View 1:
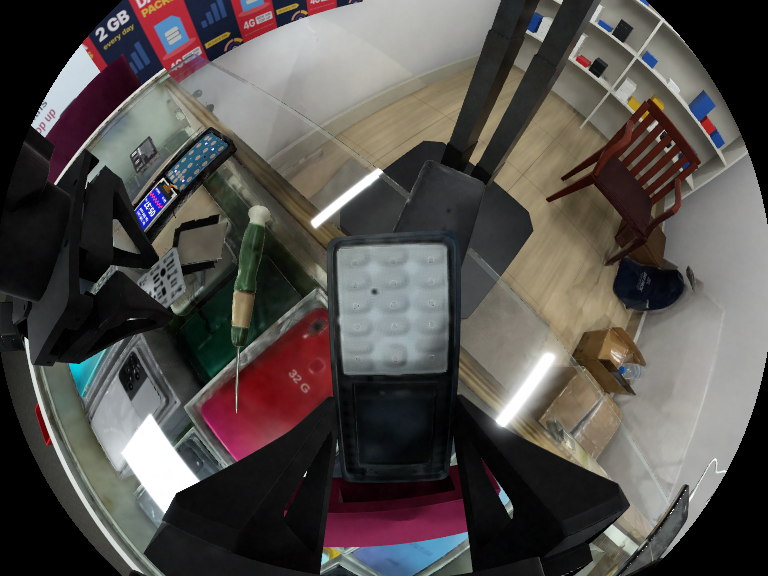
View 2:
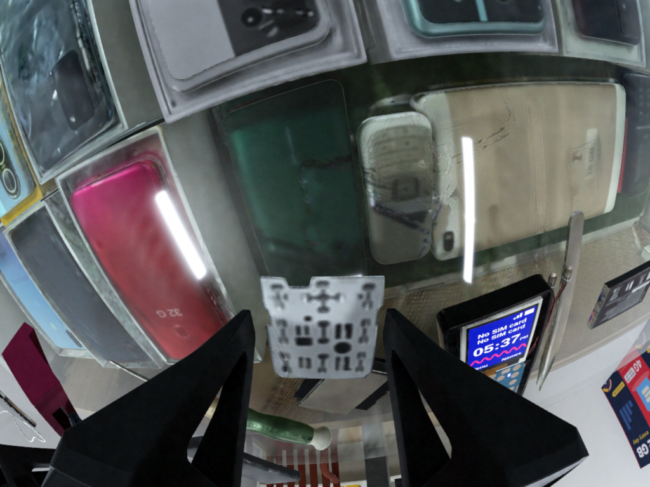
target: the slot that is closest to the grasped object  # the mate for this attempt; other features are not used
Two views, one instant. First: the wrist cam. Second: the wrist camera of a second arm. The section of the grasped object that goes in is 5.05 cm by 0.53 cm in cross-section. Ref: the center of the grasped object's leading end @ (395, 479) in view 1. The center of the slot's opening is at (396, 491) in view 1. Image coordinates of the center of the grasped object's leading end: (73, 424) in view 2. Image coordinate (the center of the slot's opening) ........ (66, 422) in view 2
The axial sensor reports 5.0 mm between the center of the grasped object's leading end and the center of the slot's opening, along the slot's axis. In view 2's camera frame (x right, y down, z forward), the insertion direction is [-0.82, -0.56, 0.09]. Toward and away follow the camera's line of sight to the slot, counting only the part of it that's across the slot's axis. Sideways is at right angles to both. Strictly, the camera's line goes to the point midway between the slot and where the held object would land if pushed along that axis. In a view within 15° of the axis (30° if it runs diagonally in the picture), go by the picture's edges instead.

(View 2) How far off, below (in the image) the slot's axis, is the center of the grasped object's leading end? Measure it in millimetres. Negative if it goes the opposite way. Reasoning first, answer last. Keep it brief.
Leading end at (73, 424), slot at (66, 422)
Gap along the axis ≈ 5.0 mm
Pushed straight in, it lands at (69, 419)
Its miss has a component of 4.3 px toward the top of the picture
Scale that way ≈ 1.18 px/mm
Offset = 4.3 / 1.18 = 3.6 mm
Answer: -3.6

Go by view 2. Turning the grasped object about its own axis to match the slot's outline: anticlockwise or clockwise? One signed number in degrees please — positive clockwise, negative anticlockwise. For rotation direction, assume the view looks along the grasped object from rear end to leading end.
-6

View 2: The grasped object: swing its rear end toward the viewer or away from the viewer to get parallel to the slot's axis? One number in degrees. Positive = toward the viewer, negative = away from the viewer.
+2

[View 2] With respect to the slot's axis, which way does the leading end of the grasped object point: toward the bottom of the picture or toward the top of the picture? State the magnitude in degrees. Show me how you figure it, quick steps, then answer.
Leading end at (73, 424)
10 mm back along its center line: (83, 434)
If it were straight, that would be at (82, 435)
The difference has a component of 1.1 px toward the top of the picture
At about 1.21 px/mm, that's 1.1 / 1.21 = 0.9 mm
Its rear end leans asin(0.9 / 10) = 5° that way, so its leading end points toward the bottom of the picture
Answer: 5 degrees down

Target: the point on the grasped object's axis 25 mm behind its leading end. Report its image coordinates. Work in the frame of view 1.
(394, 441)

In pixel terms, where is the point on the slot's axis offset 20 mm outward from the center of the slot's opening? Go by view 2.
(84, 443)

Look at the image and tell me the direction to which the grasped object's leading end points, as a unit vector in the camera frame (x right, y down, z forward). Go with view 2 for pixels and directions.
[-0.84, -0.54, 0.00]

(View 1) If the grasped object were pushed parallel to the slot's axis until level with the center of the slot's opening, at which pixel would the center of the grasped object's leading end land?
(395, 485)

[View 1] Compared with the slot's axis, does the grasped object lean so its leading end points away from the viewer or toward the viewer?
Toward

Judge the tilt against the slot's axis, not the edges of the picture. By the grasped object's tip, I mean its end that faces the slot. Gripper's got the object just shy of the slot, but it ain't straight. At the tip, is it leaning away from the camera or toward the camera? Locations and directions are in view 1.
Toward
